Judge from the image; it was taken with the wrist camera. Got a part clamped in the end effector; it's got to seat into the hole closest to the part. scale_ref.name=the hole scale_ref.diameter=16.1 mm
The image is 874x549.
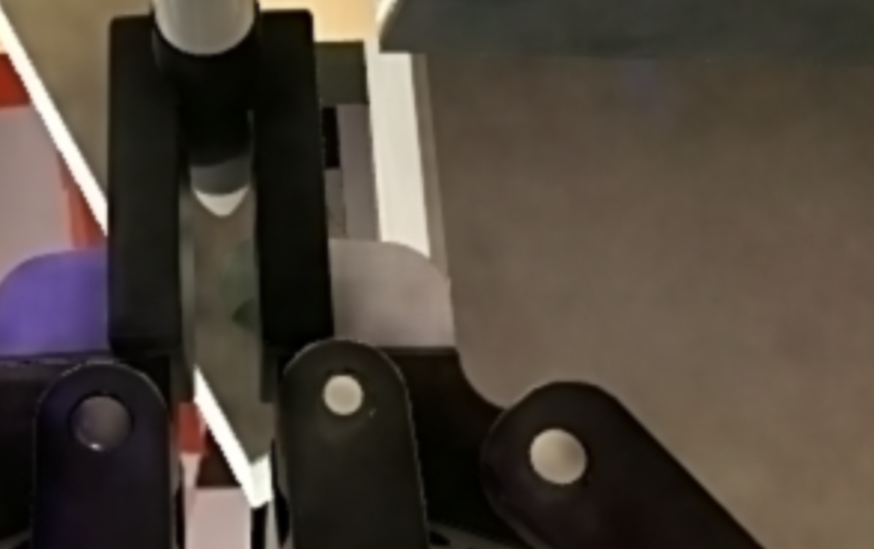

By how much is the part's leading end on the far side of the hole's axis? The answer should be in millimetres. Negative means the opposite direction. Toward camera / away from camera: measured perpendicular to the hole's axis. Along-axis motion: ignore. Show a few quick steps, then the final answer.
Leading end at (222, 203), hole at (270, 284)
Gap along the axis ≈ 25.0 mm
Pushed straight in, it lands at (228, 258)
Its miss has a component of 28.0 px away from the camera
Scale that way ≈ 6.26 px/mm
Offset = 28.0 / 6.26 = 4.5 mm
Answer: +4.5
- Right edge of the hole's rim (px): (323, 281)
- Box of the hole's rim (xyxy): [217, 234, 323, 335]
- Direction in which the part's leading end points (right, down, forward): [0.02, 0.38, 0.93]
